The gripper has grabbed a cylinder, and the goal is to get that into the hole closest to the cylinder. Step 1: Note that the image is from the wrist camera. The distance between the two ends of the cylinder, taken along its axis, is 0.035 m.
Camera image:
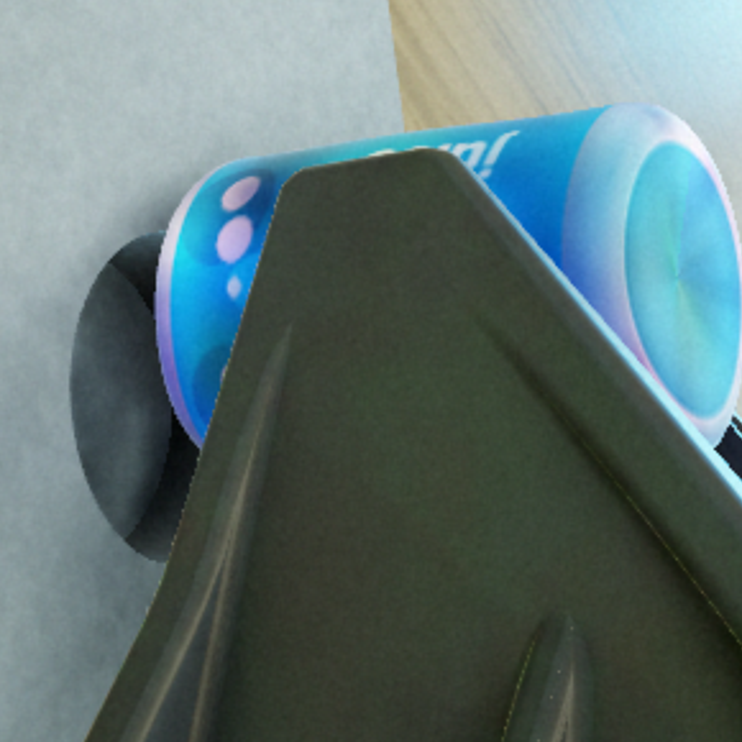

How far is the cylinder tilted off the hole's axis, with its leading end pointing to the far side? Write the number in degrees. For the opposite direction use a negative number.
0.3
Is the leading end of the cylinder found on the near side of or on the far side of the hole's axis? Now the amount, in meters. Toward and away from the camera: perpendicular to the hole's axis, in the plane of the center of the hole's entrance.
0.0023 m to the far side
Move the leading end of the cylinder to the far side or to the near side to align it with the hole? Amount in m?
0.0023 m to the near side
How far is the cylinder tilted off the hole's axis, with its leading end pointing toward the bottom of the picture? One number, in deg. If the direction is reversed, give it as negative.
-1.2
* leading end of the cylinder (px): (232, 320)
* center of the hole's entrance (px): (182, 396)
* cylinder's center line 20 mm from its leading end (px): (474, 300)
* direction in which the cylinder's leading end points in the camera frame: [-0.80, 0.10, 0.59]
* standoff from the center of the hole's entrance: 0.0033 m
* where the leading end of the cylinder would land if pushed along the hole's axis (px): (196, 324)
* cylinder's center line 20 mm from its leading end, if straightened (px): (475, 294)
